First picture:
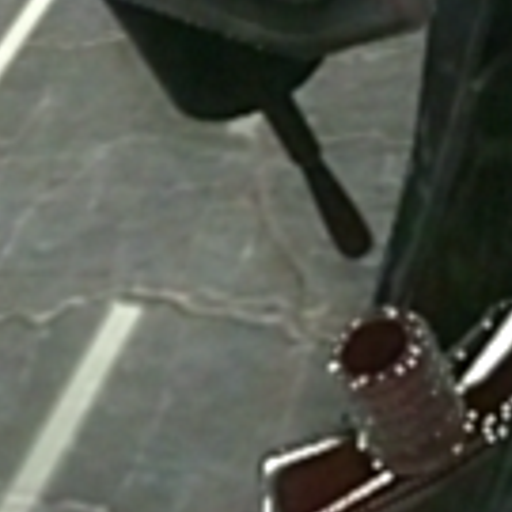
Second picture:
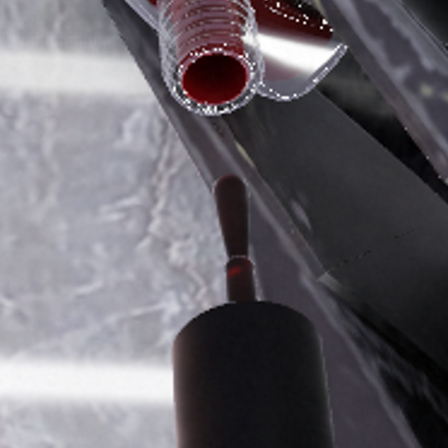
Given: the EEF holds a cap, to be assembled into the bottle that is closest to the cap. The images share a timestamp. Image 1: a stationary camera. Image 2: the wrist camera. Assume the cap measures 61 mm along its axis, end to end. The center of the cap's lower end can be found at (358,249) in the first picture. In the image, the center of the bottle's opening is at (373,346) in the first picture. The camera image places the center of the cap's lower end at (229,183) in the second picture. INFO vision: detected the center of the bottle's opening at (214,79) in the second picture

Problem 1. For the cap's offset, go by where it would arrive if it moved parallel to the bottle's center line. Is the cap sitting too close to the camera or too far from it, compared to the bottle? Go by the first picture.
Too close

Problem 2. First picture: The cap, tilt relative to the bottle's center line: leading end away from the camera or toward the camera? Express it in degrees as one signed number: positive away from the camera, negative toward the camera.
0
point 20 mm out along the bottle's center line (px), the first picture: (301,216)
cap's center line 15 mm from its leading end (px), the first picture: (296,140)
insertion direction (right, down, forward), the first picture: [0.49, 0.52, 0.70]
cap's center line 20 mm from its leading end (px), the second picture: (241,314)
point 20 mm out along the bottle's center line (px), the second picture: (227,196)
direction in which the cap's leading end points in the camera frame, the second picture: [-0.08, -0.81, 0.58]
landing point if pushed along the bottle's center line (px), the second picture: (221,101)
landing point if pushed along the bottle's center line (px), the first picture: (405,340)

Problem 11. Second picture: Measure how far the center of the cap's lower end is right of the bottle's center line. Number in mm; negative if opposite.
0
